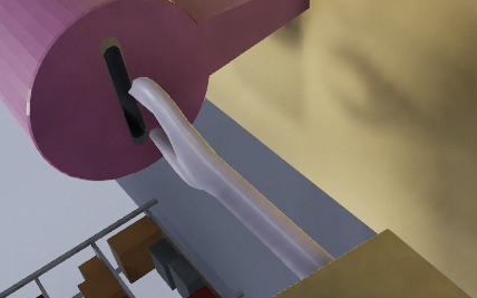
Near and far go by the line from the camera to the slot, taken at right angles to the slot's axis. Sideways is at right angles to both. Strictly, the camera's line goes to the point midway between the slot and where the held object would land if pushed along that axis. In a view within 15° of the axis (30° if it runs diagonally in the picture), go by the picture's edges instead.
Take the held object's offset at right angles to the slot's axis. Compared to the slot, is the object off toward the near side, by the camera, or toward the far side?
Toward the near side, 4.4 mm.

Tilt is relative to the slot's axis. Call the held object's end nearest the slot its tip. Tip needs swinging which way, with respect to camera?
Toward the camera.

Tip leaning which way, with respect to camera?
Away from the camera.

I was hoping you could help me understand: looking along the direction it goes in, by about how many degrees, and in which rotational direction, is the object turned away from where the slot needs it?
4° counterclockwise

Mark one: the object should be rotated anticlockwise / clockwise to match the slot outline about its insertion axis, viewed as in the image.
clockwise

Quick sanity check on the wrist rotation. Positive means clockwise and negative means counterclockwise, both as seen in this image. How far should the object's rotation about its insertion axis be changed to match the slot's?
4°
